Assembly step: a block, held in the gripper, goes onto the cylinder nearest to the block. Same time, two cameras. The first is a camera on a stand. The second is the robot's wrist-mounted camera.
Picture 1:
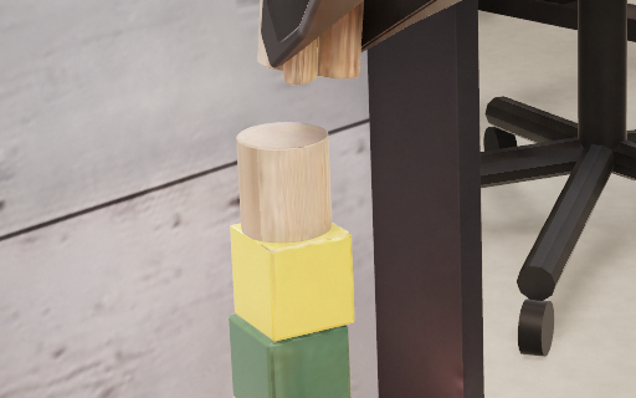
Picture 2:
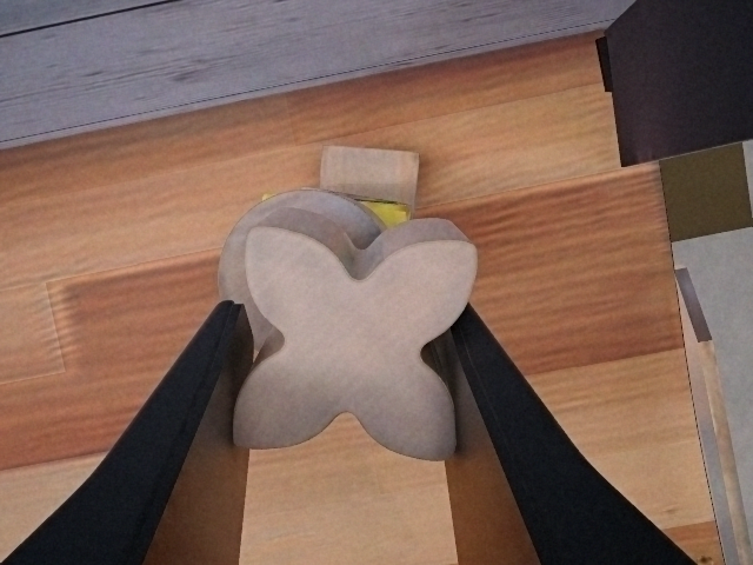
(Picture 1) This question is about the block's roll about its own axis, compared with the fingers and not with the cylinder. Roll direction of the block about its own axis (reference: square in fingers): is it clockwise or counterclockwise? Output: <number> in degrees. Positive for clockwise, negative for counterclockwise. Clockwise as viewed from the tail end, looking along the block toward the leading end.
5

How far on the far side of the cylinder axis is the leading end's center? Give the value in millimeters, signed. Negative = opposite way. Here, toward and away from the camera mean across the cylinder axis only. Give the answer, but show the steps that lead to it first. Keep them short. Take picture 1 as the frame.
Leading end at (307, 69), cylinder at (282, 135)
Gap along the axis ≈ 19.3 mm
Pushed straight on, it lands at (310, 130)
Its miss has a component of 3.4 px away from the camera
Scale that way ≈ 0.97 px/mm
Offset = 3.4 / 0.97 = 3.5 mm
Answer: 3.5

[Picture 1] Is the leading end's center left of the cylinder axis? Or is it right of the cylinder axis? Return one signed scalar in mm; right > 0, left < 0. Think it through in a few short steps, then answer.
Leading end at (307, 69), cylinder at (282, 135)
Gap along the axis ≈ 19.3 mm
Pushed straight on, it lands at (310, 130)
Its miss has a component of 28.3 px right
Scale that way ≈ 3.26 px/mm
Offset = 28.3 / 3.26 = 8.7 mm
Answer: 8.7

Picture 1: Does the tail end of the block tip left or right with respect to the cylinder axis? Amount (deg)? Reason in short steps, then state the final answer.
Leading end at (307, 69)
10 mm back along its center line: (309, 38)
If it were straight, that would be at (306, 38)
The difference has a component of 3.0 px right
At about 3.3 px/mm, that's 3.0 / 3.3 = 0.9 mm
Its tail end leans asin(0.9 / 10) = 5° that way, so its leading end points left
Answer: Right, 5°

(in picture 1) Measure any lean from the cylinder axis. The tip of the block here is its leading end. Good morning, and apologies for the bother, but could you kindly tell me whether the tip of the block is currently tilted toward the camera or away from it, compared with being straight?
Away

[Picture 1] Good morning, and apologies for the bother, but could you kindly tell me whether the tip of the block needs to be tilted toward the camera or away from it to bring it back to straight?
Toward
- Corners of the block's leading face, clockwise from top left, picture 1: (253, 62), (324, 54), (362, 77), (290, 86)
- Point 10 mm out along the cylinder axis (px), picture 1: (280, 103)
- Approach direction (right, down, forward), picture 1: [0.04, 0.95, 0.32]
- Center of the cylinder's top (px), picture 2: (306, 279)
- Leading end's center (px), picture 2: (356, 302)
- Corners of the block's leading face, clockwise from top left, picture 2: (268, 205), (456, 219), (440, 395), (259, 383)
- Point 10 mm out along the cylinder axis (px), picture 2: (297, 284)
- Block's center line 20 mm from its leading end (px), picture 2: (353, 337)
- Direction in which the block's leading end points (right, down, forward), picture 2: [-0.01, -0.17, 0.99]
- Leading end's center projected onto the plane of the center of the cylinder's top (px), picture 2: (364, 289)
